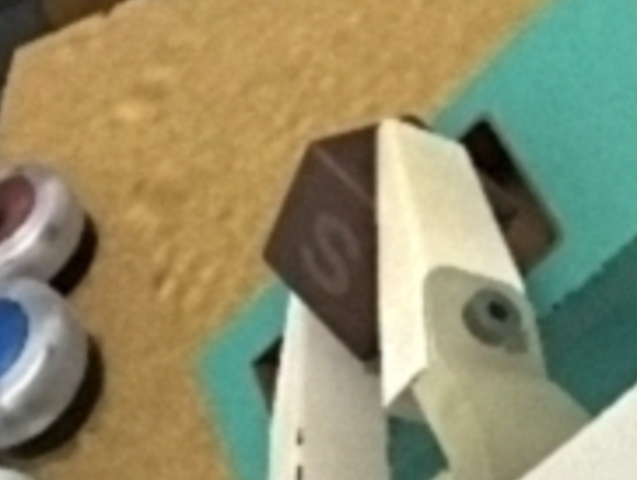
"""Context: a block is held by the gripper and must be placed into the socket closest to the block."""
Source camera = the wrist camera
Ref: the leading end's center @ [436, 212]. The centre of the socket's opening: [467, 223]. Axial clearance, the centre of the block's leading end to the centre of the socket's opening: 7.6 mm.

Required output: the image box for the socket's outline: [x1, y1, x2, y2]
[389, 115, 559, 332]

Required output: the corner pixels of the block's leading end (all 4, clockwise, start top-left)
[413, 109], [525, 205], [458, 311], [359, 217]

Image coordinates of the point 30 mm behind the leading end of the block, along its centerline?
[339, 254]

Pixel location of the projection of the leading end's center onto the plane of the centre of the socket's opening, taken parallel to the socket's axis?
[459, 216]

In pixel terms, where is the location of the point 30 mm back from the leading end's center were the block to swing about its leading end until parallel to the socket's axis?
[329, 193]

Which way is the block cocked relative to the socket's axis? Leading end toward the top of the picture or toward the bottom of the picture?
Up

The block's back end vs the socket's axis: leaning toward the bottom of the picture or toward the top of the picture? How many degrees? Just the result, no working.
Down, 21°

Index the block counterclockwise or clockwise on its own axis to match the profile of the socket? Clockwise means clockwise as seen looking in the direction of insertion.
Clockwise

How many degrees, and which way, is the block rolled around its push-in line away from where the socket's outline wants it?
10° counterclockwise.

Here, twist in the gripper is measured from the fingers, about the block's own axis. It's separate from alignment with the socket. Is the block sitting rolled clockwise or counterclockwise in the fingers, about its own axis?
Counterclockwise

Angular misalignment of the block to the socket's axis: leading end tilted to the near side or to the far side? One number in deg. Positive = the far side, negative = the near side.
7

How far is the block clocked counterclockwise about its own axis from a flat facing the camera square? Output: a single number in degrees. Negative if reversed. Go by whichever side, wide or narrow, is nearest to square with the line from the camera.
30
